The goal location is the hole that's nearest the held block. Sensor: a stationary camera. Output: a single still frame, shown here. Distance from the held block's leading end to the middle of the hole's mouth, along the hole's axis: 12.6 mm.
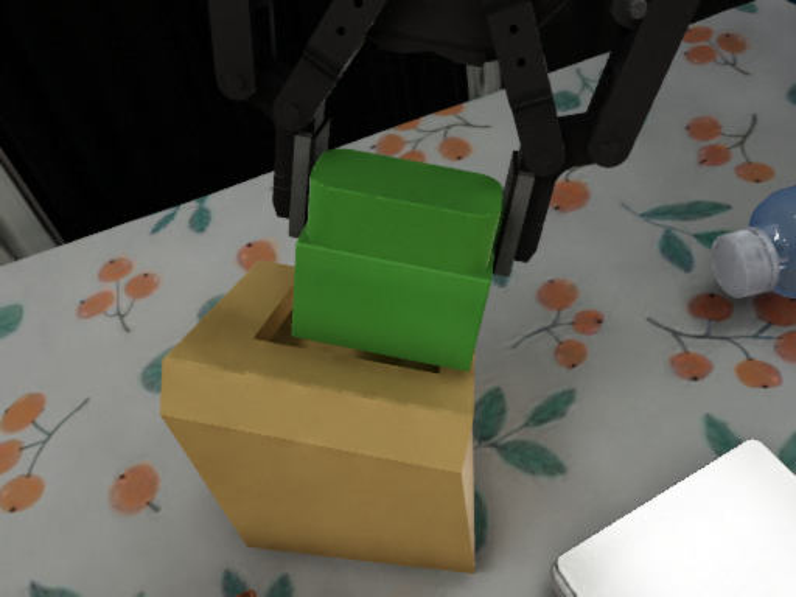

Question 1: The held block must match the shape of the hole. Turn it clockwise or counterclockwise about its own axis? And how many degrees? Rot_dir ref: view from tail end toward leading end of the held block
counterclockwise, 1°
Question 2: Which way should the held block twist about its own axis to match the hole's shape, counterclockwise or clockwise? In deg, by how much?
counterclockwise, 1°
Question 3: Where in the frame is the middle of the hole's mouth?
(360, 320)
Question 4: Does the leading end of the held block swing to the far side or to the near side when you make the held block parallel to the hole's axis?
near side
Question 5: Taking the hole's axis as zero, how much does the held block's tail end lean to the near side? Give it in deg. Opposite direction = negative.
+16
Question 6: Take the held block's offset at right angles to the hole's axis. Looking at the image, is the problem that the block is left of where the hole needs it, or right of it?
It's right of it.
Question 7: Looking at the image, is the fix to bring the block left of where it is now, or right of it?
The fix is to bring it left.
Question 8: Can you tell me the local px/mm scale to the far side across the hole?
1.0
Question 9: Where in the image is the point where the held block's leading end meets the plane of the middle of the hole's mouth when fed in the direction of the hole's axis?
(389, 331)
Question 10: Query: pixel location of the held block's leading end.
(394, 300)
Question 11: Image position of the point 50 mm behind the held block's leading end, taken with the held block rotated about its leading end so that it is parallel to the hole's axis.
(415, 169)
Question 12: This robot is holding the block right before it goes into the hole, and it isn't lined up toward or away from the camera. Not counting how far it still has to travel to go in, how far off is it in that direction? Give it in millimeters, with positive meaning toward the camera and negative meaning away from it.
+5.8 mm
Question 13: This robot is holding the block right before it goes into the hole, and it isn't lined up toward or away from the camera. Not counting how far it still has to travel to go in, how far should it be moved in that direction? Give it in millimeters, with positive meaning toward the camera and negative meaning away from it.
-5.8 mm
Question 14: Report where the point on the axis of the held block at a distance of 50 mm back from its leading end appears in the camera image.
(412, 182)
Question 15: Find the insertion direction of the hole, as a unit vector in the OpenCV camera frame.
[-0.15, 0.92, 0.35]
